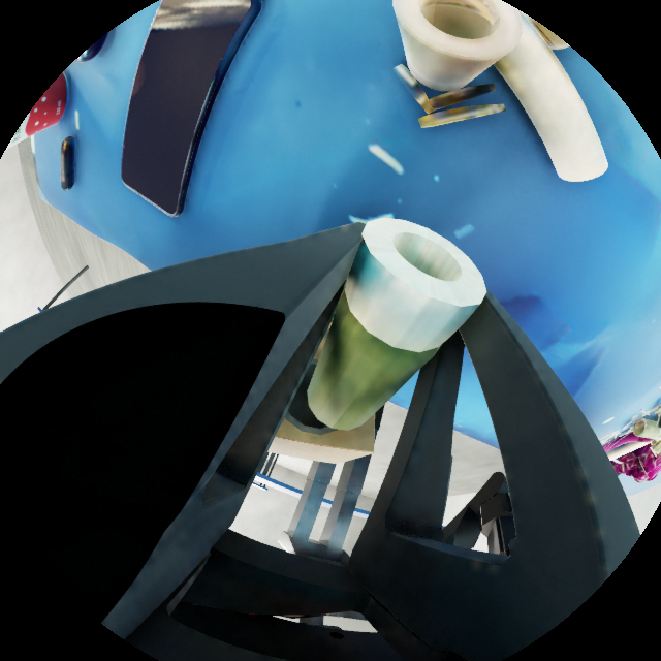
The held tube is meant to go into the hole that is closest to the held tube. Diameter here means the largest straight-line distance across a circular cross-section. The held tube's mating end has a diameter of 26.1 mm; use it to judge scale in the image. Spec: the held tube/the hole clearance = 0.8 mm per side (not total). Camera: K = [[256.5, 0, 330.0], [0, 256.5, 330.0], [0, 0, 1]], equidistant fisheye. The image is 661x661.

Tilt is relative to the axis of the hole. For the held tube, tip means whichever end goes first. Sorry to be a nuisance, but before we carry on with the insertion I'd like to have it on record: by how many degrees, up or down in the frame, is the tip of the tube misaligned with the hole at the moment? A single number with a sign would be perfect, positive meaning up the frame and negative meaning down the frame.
-3°
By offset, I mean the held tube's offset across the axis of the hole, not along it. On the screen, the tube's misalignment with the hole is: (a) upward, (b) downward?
(b) downward
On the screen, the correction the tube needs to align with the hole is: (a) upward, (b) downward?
(a) upward
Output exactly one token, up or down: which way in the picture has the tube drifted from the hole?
down
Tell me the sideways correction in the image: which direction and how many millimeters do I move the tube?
Left, 7 mm
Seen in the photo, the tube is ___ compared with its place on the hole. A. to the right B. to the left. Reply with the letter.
A
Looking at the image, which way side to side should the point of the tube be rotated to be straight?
Left
